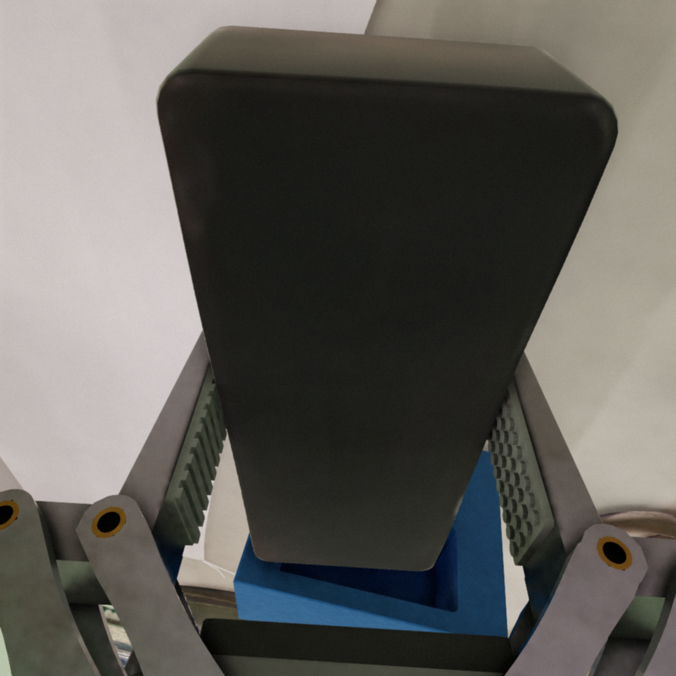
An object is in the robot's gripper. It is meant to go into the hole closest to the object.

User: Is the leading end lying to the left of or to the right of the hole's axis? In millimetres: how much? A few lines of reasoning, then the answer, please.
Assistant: Leading end at (344,530), hole at (370,547)
Gap along the axis ≈ 4.3 mm
Pushed straight in, it lands at (343,534)
Its miss has a component of 28.9 px to the left
Scale that way ≈ 2.31 px/mm
Offset = 28.9 / 2.31 = 12.5 mm
=> 12.5 mm left
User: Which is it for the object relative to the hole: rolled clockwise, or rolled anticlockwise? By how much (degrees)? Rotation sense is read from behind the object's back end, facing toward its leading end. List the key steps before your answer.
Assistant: Across its leading end, its midline runs from (267,525) to (422,535)
Matched to the hole, that would run from (270,515) to (422,545)
So it's rolled about 8° anticlockwise
=> 8° anticlockwise
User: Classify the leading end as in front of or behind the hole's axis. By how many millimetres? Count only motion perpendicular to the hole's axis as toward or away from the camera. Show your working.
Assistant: Leading end at (344,530), hole at (370,547)
Gap along the axis ≈ 4.3 mm
Pushed straight in, it lands at (343,534)
Its miss has a component of 2.7 px away from the viewer
Scale that way ≈ 2.24 px/mm
Offset = 2.7 / 2.24 = 1.2 mm
=> 1.2 mm behind
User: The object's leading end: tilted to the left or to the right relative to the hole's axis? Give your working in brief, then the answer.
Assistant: Leading end at (344,530)
50 mm back along its center line: (350,468)
If it were straight, that would be at (360,471)
The difference has a component of 9.9 px to the left
At about 2.77 px/mm, that's 9.9 / 2.77 = 3.6 mm
Its back end leans asin(3.6 / 50) = 4° that way, so its leading end points to the right
=> Right
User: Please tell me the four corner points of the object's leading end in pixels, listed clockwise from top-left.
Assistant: (273,492), (419,501), (425,573), (262,562)
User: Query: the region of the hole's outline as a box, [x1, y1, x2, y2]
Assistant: [272, 490, 458, 613]
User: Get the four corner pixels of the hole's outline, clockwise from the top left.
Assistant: (294,490), (458,528), (457,613), (272,568)
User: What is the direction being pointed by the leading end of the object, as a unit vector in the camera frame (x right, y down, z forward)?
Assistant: [-0.03, 0.73, 0.69]
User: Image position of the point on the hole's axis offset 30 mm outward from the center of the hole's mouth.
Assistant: (381,516)
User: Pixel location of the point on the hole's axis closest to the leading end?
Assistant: (371,543)
